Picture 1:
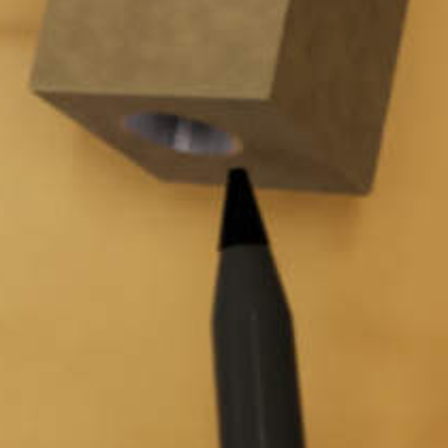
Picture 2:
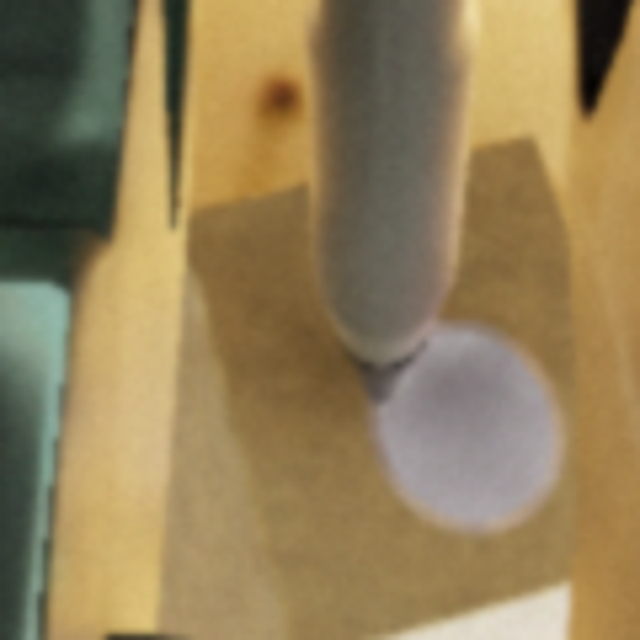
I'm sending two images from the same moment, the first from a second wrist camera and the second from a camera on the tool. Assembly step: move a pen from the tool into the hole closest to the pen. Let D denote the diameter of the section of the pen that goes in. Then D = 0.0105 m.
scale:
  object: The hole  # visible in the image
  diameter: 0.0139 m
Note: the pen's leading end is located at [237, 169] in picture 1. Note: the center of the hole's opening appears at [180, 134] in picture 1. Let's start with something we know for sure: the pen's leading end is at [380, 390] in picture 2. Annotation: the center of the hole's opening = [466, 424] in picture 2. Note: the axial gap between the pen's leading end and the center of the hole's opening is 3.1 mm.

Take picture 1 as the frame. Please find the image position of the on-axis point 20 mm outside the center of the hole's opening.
[146, 293]
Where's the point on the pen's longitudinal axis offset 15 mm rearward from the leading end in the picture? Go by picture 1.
[247, 292]
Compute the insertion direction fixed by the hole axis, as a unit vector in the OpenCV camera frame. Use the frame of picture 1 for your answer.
[0.19, -0.98, 0.10]
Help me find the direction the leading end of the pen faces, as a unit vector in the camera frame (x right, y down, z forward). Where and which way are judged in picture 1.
[-0.09, -1.00, 0.04]
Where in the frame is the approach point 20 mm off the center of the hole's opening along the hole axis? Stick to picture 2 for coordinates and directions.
[553, 315]
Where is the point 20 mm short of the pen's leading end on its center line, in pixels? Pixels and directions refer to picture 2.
[385, 250]
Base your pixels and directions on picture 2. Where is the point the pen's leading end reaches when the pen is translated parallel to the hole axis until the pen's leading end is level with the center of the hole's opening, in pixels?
[369, 406]
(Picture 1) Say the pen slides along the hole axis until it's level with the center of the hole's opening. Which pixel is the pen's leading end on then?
[242, 145]
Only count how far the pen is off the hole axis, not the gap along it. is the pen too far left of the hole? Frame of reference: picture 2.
yes
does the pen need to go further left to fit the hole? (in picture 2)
no
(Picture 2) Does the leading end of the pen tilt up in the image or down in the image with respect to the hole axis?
down
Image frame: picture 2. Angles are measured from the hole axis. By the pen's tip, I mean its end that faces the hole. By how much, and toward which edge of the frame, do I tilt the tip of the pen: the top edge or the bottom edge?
5° toward the top edge
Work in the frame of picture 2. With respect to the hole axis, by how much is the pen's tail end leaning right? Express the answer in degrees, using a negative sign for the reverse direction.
-16
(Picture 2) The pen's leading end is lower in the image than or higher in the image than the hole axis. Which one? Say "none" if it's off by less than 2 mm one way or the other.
none
